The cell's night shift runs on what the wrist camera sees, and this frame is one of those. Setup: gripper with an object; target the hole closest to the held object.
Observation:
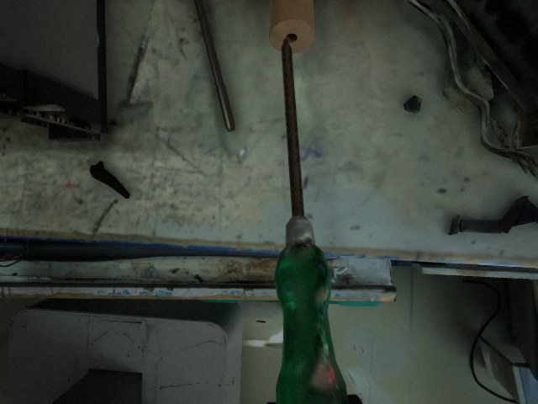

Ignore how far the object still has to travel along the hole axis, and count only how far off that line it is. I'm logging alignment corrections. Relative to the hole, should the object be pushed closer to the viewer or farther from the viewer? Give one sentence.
It should be pushed farther from the viewer.
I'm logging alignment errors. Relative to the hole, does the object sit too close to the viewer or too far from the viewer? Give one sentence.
It sits too close to the viewer.
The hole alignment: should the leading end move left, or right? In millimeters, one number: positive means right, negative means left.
2.8
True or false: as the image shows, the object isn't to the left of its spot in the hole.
False
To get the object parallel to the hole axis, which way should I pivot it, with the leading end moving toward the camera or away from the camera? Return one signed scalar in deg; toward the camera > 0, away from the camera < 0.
1
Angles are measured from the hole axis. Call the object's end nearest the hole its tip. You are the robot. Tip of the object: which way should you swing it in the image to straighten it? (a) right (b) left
a
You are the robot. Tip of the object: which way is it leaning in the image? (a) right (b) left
b
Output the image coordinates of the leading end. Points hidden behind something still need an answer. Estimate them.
x=285, y=39
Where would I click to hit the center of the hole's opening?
x=291, y=38
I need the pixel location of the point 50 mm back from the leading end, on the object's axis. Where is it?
x=292, y=130
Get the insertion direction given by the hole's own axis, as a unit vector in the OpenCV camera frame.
[0.02, -0.93, 0.36]
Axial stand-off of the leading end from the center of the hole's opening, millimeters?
5.0 mm
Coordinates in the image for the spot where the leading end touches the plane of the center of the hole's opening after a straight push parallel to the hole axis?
x=285, y=31
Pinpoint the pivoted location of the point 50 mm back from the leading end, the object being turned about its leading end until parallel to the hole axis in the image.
x=285, y=131
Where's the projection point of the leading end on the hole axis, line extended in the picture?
x=291, y=46
